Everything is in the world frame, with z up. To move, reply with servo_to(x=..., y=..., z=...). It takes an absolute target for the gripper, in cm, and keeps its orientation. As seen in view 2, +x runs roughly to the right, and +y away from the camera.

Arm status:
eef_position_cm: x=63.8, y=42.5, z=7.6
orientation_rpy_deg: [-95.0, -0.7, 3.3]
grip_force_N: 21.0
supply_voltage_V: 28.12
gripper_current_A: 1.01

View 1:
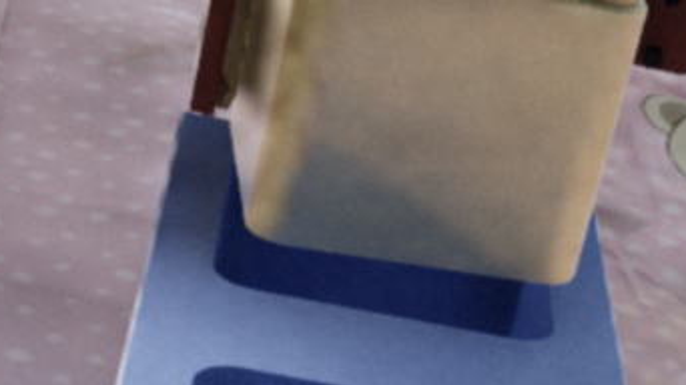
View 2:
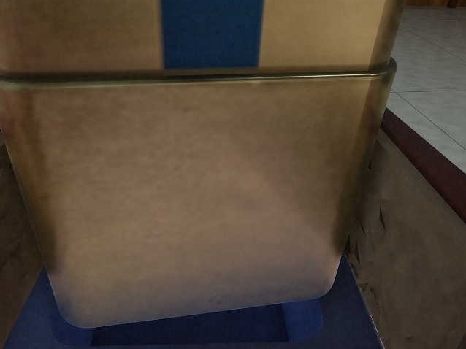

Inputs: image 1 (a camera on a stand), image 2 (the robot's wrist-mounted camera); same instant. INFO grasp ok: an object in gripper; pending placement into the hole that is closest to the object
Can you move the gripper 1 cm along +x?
servo_to(x=64.8, y=42.5, z=7.6)
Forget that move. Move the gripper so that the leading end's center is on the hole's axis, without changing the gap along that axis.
servo_to(x=63.8, y=42.5, z=7.6)
